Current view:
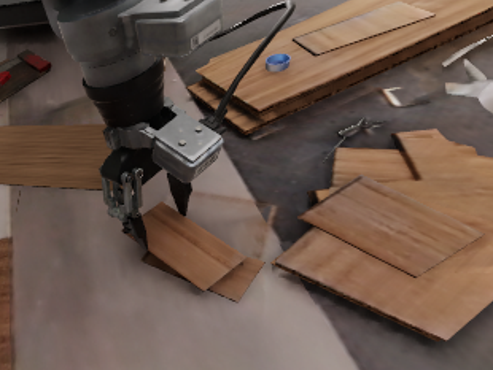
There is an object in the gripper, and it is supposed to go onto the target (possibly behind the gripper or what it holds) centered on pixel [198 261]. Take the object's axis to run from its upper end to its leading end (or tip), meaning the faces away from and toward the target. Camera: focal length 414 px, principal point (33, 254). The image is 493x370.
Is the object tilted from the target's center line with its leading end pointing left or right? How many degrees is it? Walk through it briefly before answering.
Leading end at (181, 244)
10 mm back along its center line: (182, 239)
If it were straight, that would be at (180, 238)
The difference has a component of 1.5 px right
At about 0.96 px/mm, that's 1.5 / 0.96 = 1.6 mm
Its upper end leans asin(1.6 / 10) = 9° that way, so its leading end points left
So: Left, 9 deg
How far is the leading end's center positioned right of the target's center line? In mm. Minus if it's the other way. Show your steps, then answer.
Leading end at (181, 244), target at (198, 261)
Gap along the axis ≈ 18.4 mm
Pushed straight on, it lands at (181, 254)
Its miss has a component of 17.1 px left
Scale that way ≈ 0.94 px/mm
Offset = 17.1 / 0.94 = 18.2 mm
So: -18.2
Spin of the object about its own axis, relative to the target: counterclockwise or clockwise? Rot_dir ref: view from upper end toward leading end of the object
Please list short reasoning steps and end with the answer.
Across its leading end, its midline runs from (140, 215) to (227, 276)
Matched to the target, that would run from (135, 220) to (232, 270)
So it's rolled about 9° clockwise
So: Clockwise
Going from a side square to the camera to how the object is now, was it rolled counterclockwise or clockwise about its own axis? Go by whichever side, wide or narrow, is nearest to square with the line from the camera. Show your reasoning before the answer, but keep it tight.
Across its leading end, its midline runs from (140, 215) to (227, 276)
Square to the camera, that would run from (128, 232) to (238, 256)
So it's rolled about 28° clockwise
So: Clockwise
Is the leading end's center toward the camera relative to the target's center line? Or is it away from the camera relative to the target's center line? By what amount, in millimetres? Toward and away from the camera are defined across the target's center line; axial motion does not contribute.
Hard to tell from this view: somewhere between 6.0 mm away and 16.0 mm away. A closer look or another angle would help.
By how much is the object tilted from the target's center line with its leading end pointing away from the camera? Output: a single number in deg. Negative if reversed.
7
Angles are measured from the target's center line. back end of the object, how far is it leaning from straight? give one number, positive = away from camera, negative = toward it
-7°
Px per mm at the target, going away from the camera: 0.7
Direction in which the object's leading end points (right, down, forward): [0.16, 0.52, 0.84]
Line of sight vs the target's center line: 38 deg
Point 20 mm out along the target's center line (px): (198, 249)
